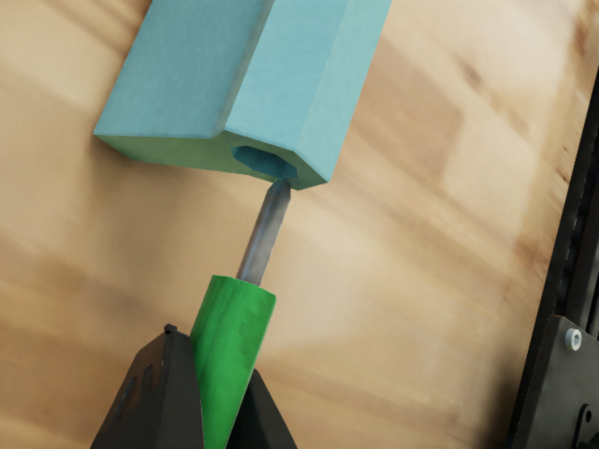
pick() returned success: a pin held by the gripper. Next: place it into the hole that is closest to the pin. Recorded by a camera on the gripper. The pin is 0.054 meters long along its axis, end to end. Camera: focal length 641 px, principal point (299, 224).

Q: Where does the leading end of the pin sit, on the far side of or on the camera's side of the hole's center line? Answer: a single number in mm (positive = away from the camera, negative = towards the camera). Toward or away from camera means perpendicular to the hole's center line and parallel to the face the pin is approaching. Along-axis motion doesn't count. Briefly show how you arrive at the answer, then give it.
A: Leading end at (283, 181), hole at (264, 162)
Gap along the axis ≈ 0.6 mm
Pushed straight in, it lands at (284, 178)
Its miss has a component of 7.7 px away from the camera
Scale that way ≈ 1.48 px/mm
Offset = 7.7 / 1.48 = 5.2 mm
Answer: 5.2
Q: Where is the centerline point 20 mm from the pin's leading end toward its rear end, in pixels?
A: (251, 271)
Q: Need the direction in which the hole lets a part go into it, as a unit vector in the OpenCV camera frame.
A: [0.32, -0.92, 0.24]
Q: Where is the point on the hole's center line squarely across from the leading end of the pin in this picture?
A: (263, 165)
